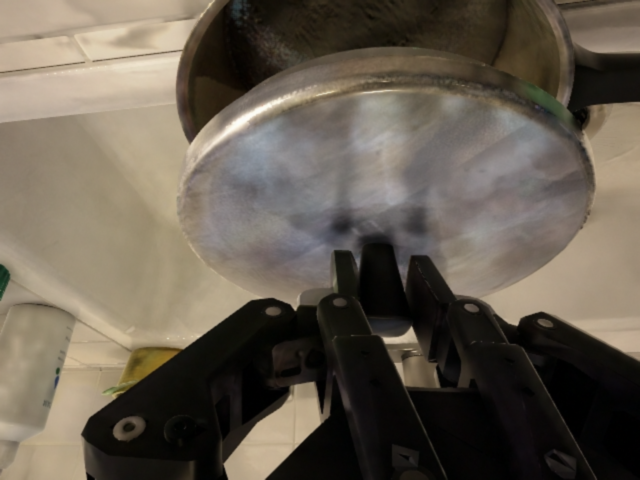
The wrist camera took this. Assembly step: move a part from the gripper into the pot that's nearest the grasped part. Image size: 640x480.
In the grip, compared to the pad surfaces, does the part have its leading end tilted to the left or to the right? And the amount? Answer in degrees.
0 degrees

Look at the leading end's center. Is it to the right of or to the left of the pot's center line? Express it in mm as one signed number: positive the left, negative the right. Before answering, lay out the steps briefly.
Leading end at (374, 193), pot at (367, 130)
Gap along the axis ≈ 25.1 mm
Pushed straight in, it lands at (371, 148)
Its miss has a component of 2.7 px to the right
Scale that way ≈ 2.3 px/mm
Offset = 2.7 / 2.3 = 1.2 mm
Answer: -1.2

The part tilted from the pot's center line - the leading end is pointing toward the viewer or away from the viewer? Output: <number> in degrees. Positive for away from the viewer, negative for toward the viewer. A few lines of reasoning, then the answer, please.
Leading end at (374, 193)
50 mm back along its center line: (380, 302)
If it were straight, that would be at (380, 304)
The difference has a component of 1.3 px toward the viewer
At about 1.05 px/mm, that's 1.3 / 1.05 = 1.2 mm
Its tail end leans asin(1.2 / 50) = 1° that way, so its leading end points away from the viewer
Answer: 1

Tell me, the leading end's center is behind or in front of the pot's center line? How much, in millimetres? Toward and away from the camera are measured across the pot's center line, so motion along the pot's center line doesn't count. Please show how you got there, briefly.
Leading end at (374, 193), pot at (367, 130)
Gap along the axis ≈ 25.1 mm
Pushed straight in, it lands at (371, 148)
Its miss has a component of 17.5 px away from the viewer
Scale that way ≈ 1.57 px/mm
Offset = 17.5 / 1.57 = 11.1 mm
Answer: Behind, 11.1 mm

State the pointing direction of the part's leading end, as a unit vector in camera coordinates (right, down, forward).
[0.02, -0.85, 0.53]

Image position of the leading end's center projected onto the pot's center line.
(370, 177)
